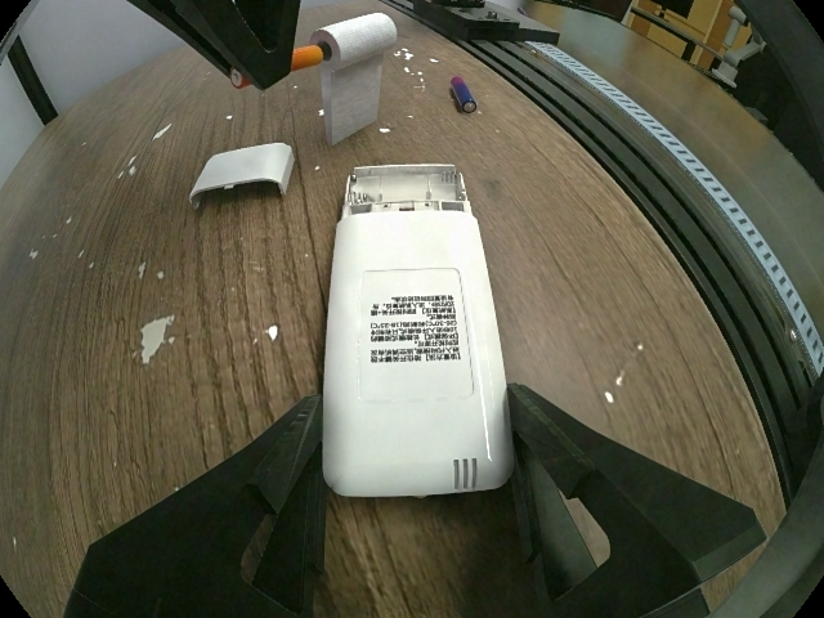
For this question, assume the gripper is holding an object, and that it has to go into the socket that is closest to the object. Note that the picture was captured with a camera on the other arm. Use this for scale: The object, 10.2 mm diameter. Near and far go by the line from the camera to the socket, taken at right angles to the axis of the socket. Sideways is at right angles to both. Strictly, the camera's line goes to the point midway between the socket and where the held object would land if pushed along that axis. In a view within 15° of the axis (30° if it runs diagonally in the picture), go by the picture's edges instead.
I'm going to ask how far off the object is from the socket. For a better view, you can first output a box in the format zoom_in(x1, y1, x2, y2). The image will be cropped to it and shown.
zoom_in(260, 0, 390, 130)
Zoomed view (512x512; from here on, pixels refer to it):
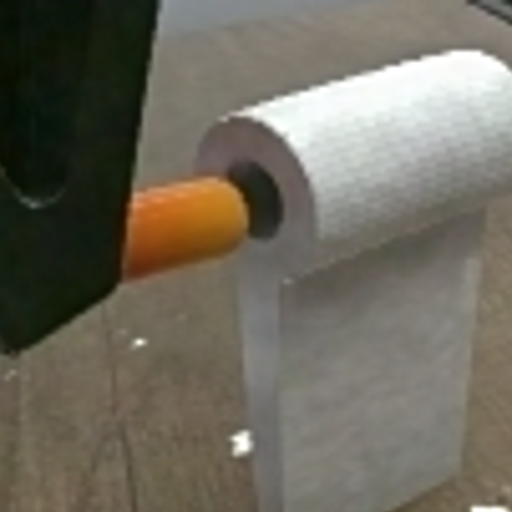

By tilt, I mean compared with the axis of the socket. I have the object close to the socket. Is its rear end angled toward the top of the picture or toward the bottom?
Top

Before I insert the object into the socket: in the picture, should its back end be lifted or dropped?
Dropped

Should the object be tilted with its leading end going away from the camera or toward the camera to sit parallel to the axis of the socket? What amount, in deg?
toward, 10°
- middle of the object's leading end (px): [219, 217]
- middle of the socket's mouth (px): [252, 200]
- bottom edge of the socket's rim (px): [267, 239]
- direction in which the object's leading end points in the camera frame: [0.51, -0.64, 0.57]
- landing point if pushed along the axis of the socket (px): [252, 204]
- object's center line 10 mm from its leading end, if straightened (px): [150, 246]
